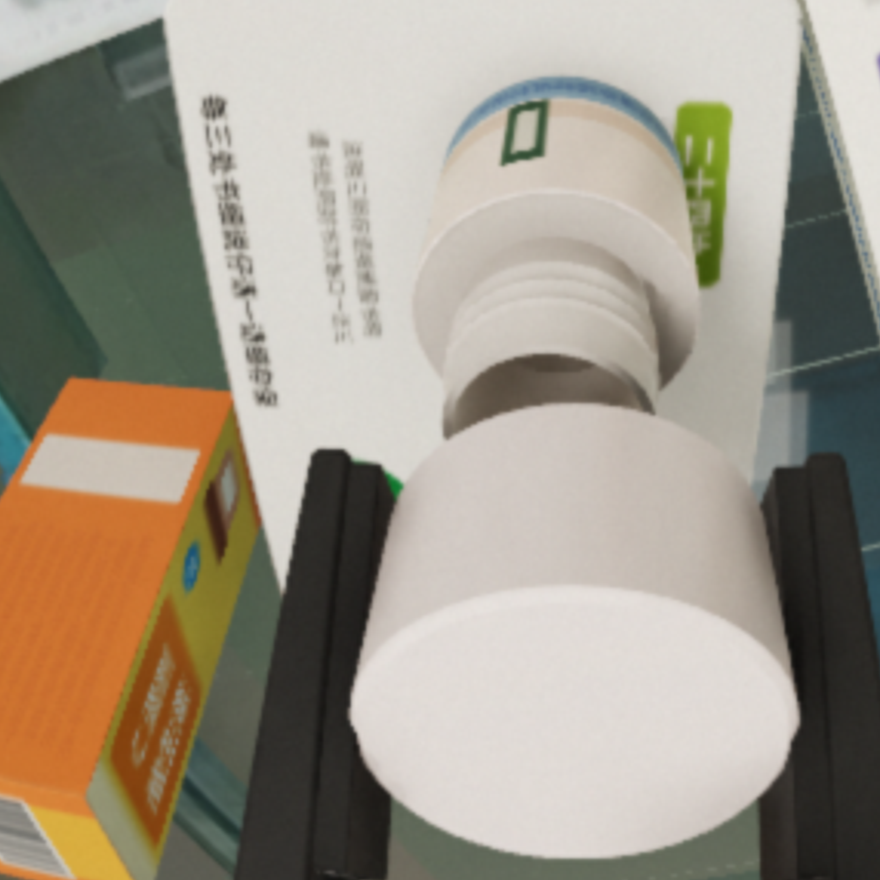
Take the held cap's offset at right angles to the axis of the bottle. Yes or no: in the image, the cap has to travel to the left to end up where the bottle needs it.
Yes
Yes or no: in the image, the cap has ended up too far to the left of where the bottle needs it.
No
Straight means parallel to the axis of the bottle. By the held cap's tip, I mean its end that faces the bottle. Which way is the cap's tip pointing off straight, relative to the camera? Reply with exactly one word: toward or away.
away
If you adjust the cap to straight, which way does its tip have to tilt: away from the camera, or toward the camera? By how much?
Toward the camera, 5 degrees
